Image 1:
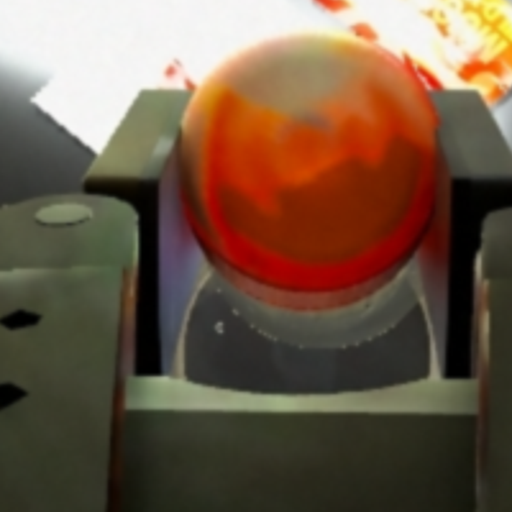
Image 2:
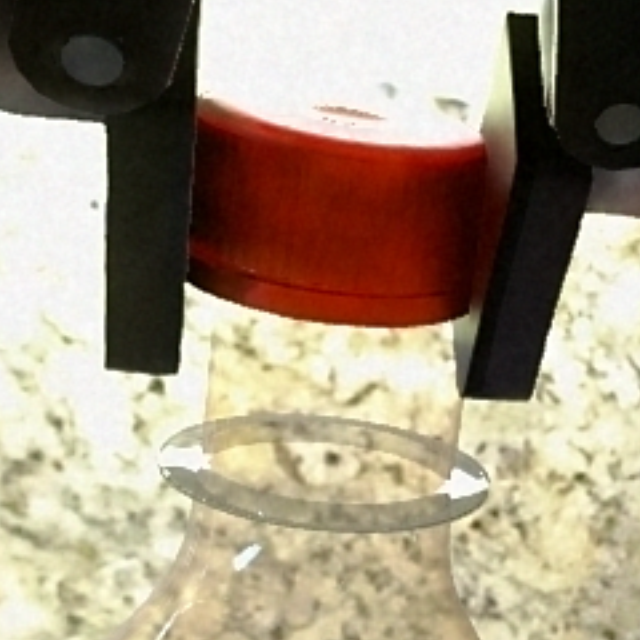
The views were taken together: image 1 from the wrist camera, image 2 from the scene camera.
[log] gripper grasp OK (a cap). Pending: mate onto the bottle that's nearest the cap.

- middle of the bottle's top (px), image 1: (322, 220)
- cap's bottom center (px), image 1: (309, 183)
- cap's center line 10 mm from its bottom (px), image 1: (310, 165)
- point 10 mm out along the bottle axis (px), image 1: (323, 203)
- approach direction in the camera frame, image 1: [-0.02, 0.41, 0.91]
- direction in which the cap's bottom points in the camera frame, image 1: [-0.02, 0.36, 0.93]
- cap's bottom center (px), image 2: (329, 279)
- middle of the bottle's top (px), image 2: (330, 460)
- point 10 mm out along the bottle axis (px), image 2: (340, 369)
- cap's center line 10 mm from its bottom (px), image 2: (340, 184)
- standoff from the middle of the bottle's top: 19.3 mm
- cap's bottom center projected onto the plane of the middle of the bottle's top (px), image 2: (310, 458)
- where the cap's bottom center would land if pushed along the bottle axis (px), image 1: (307, 219)

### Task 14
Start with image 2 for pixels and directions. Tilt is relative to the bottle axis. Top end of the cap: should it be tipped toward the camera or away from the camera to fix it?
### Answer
away

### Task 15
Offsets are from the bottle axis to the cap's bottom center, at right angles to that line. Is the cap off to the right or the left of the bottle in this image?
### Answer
The left

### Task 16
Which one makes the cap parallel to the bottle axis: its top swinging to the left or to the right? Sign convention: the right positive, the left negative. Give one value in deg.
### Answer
0

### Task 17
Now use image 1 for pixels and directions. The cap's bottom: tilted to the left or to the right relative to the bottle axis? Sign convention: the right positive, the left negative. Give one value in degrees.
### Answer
0
